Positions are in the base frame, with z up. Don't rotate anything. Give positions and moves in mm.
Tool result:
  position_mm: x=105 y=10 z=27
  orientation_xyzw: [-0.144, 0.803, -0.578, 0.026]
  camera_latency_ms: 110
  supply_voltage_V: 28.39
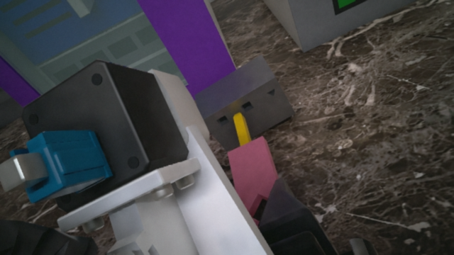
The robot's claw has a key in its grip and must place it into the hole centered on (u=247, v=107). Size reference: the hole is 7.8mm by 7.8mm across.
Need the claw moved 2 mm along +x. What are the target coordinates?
x=107 y=10 z=27
